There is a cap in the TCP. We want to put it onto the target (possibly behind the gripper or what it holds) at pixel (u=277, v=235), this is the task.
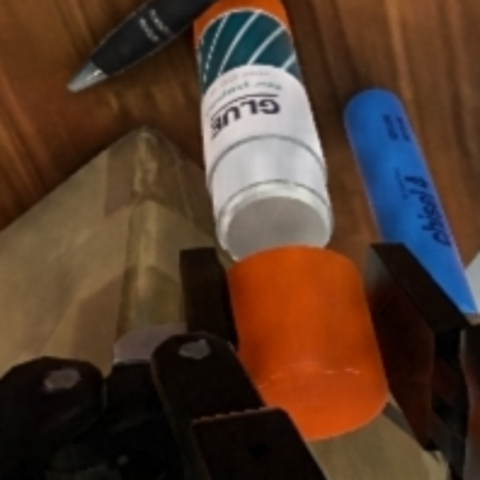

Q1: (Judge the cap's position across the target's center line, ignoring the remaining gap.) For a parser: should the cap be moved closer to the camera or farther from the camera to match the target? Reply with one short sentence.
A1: It should be moved farther from the camera.

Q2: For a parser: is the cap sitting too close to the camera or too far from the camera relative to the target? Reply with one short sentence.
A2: It is too close to the camera.

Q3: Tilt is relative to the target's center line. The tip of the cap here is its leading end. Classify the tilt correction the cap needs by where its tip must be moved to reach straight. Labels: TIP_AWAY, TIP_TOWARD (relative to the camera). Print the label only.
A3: TIP_AWAY
